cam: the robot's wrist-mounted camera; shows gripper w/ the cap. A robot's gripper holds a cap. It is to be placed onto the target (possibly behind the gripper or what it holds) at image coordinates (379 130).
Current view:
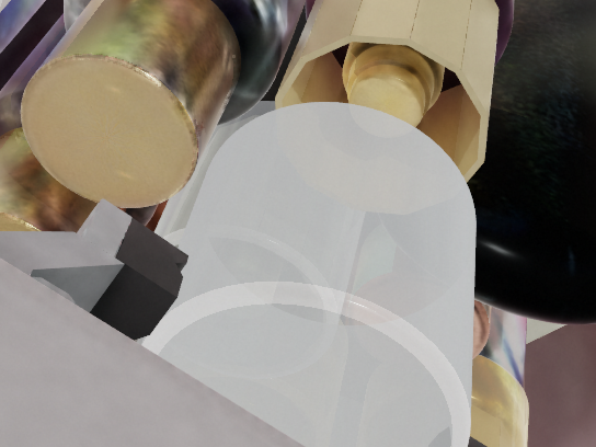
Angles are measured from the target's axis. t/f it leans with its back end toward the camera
true
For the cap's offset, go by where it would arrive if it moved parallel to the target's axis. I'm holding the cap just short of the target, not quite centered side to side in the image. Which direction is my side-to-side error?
Leftward.
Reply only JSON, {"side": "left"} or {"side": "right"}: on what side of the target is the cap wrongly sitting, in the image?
{"side": "left"}
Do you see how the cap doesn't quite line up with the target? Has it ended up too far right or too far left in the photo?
It's ended up too far left.
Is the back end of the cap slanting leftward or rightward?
It slants rightward.
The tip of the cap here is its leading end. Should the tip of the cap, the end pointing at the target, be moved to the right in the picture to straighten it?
Yes
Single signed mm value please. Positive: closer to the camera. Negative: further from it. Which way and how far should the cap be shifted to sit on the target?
1
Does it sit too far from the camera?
Yes.
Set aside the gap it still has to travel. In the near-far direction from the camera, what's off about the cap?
It's too far from the camera.
